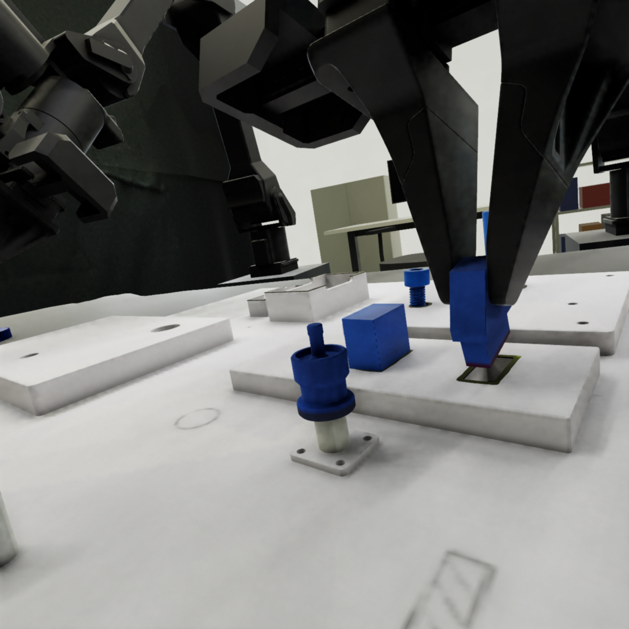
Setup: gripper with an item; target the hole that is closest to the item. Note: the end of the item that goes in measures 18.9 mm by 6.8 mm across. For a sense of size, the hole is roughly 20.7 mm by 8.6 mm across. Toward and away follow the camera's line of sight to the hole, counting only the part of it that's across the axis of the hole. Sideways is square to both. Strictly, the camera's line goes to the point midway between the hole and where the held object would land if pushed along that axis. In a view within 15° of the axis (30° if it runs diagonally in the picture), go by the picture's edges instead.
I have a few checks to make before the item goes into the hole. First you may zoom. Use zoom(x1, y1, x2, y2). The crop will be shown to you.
zoom(390, 230, 610, 450)
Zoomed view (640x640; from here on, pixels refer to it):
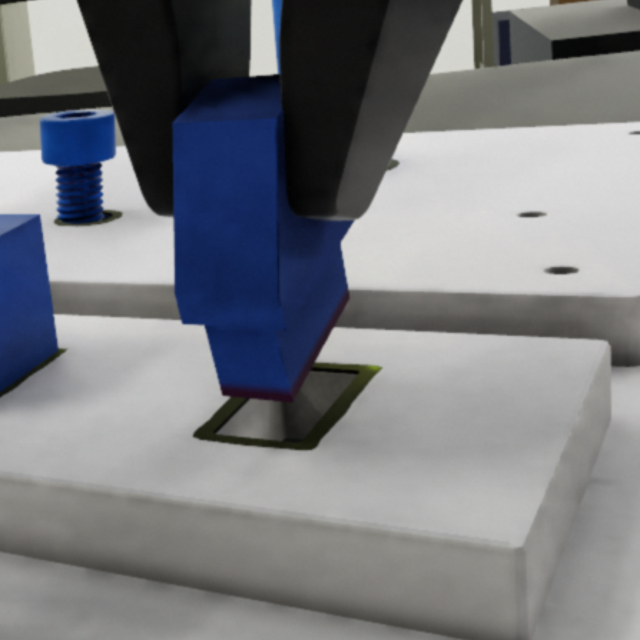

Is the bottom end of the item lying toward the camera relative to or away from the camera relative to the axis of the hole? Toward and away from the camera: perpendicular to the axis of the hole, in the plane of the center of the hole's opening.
toward

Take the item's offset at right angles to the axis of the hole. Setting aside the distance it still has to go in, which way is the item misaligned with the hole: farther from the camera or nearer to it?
Nearer

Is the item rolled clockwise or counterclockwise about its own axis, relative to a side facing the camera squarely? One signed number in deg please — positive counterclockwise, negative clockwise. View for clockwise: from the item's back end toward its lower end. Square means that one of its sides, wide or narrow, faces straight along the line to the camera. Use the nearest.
-22

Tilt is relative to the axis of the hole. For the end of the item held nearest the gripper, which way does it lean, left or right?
left

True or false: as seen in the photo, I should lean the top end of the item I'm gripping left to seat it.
False

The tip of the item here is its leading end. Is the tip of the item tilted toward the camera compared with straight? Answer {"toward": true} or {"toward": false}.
{"toward": false}

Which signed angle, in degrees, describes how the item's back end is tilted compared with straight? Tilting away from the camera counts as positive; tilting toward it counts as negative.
-14°

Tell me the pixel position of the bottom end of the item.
[287, 346]

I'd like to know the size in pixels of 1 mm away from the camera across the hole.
3.5

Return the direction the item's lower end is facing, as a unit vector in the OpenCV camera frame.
[0.32, 0.87, 0.38]

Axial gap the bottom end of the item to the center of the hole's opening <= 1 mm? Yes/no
no

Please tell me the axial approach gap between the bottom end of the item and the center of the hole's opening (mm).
7.4

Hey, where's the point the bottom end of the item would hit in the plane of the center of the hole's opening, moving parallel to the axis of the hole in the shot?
[293, 417]

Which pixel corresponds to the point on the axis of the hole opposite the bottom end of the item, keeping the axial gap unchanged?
[283, 332]
